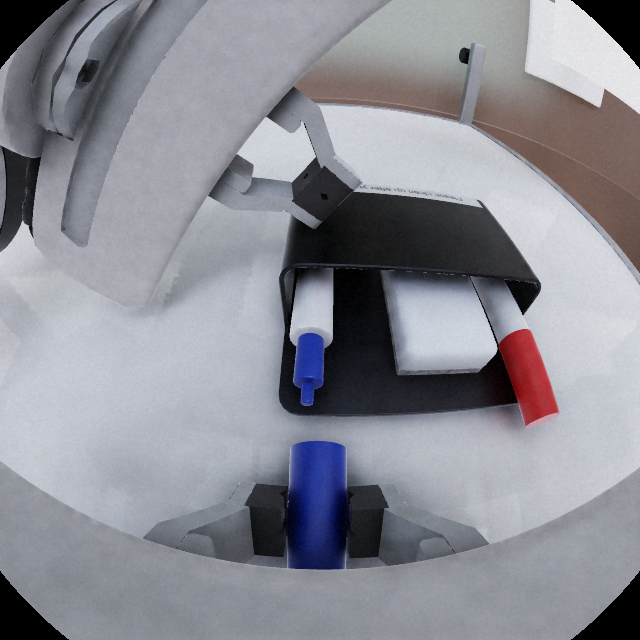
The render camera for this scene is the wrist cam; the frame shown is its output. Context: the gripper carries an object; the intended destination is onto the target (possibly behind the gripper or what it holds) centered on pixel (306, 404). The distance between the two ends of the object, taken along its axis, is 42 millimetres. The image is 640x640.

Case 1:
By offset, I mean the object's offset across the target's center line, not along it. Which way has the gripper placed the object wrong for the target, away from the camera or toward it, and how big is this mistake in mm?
Away from the camera, 2 mm.

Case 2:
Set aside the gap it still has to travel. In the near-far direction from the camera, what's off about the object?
It's too far from the camera.

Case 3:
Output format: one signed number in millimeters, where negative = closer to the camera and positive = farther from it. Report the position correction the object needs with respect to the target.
-2

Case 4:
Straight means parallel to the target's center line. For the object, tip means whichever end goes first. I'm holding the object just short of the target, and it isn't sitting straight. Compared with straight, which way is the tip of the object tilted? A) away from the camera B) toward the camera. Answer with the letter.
A

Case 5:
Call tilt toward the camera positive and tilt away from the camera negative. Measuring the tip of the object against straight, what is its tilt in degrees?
-7°

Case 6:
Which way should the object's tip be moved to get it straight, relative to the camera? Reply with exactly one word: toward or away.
toward

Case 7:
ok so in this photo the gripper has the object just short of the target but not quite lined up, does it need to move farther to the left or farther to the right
farther to the left

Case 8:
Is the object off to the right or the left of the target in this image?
The right

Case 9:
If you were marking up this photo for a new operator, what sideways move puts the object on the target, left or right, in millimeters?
Left, 5 mm
